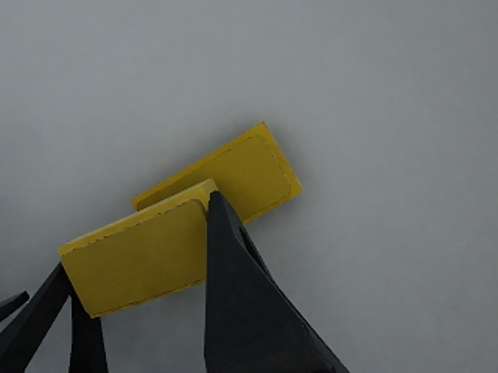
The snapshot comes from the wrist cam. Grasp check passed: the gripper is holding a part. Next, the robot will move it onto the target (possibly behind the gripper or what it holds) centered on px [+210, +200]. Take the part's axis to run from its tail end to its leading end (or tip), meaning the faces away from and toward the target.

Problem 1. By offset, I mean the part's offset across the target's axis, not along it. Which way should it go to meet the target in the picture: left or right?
Right
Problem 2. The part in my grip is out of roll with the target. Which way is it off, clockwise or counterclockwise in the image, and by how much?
Clockwise, by 4.0°.
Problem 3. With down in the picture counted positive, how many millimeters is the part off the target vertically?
19 mm
